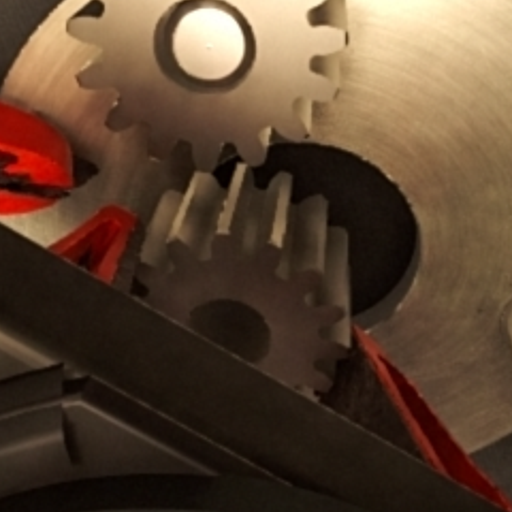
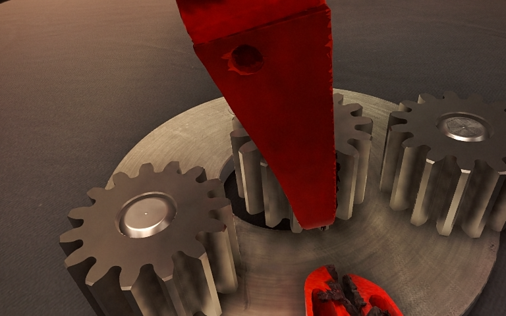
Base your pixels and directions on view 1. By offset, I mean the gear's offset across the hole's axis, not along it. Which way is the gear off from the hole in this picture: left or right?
left

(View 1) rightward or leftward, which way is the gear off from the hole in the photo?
leftward
